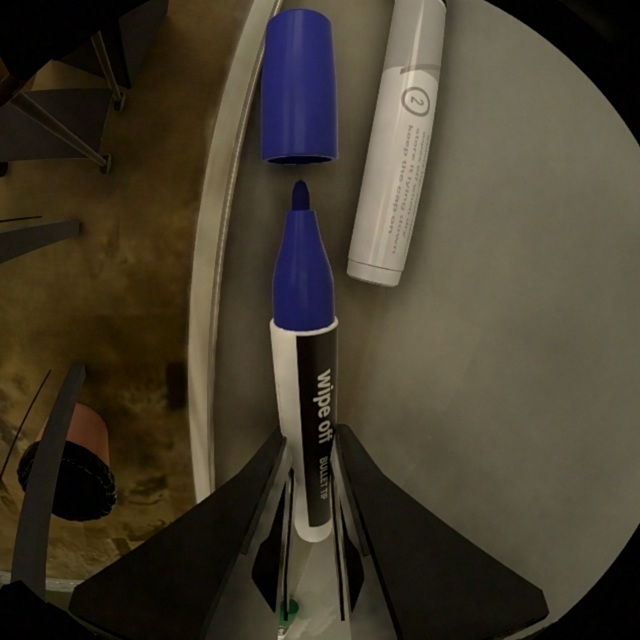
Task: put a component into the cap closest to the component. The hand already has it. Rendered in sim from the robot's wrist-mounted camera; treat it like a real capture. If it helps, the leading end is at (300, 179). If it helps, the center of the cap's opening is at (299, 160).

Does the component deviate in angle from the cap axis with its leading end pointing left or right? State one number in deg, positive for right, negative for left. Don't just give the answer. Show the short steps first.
Leading end at (300, 179)
50 mm back along its center line: (306, 371)
If it were straight, that would be at (305, 369)
The difference has a component of 0.6 px right
At about 3.61 px/mm, that's 0.6 / 3.61 = 0.2 mm
Its tail end leans asin(0.2 / 50) = 0° that way
Answer: 0
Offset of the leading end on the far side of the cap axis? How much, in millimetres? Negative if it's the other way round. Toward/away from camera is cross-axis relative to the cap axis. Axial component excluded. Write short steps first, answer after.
Leading end at (300, 179), cap at (299, 160)
Gap along the axis ≈ 4.8 mm
Pushed straight in, it lands at (299, 159)
Its miss has a component of 0.9 px closer to the camera
Scale that way ≈ 0.52 px/mm
Offset = 0.9 / 0.52 = 1.7 mm
Answer: -1.7
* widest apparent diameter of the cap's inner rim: 65 px
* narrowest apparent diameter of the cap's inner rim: 8 px
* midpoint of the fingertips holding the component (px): (310, 440)
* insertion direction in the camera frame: [-0.01, -0.92, -0.39]
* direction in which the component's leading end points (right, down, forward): [-0.01, -0.93, -0.37]
